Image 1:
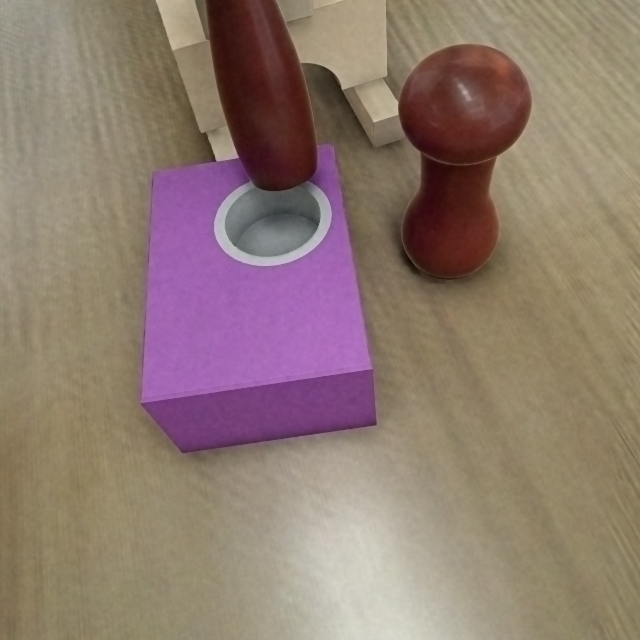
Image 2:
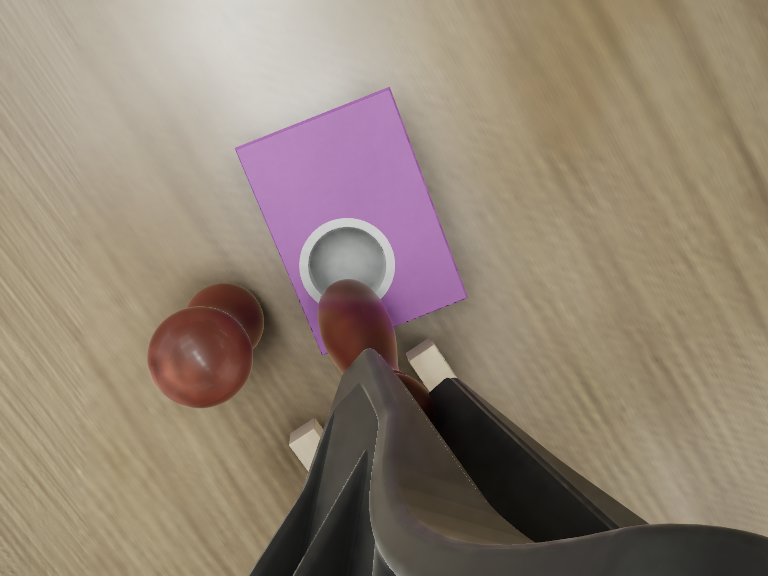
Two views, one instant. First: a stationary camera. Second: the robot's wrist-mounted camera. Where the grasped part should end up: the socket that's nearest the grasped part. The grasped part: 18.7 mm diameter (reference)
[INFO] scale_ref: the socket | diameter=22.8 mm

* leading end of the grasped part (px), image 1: [283, 171]
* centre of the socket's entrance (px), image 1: [272, 218]
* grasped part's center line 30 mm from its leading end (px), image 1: [251, 45]
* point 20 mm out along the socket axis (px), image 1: [255, 153]
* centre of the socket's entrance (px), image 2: [347, 265]
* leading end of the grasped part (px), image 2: [347, 305]
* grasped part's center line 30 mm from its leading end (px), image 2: [363, 348]
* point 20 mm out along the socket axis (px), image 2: [348, 277]
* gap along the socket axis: 4.4 mm
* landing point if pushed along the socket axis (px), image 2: [346, 302]
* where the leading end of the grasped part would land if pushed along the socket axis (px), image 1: [286, 185]
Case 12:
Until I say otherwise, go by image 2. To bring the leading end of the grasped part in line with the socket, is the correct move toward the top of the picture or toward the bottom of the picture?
up
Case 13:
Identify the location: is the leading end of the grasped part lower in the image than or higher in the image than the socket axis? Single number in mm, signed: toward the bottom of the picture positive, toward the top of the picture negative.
+10.8
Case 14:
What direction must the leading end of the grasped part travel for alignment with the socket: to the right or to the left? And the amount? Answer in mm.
right, 0.3 mm
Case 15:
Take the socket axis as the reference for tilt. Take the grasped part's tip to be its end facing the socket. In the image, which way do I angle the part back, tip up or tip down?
Tip down
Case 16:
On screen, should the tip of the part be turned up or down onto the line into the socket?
down
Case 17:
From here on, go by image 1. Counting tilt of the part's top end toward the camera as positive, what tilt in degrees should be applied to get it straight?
11°
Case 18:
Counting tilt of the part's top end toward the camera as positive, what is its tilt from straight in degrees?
-11°
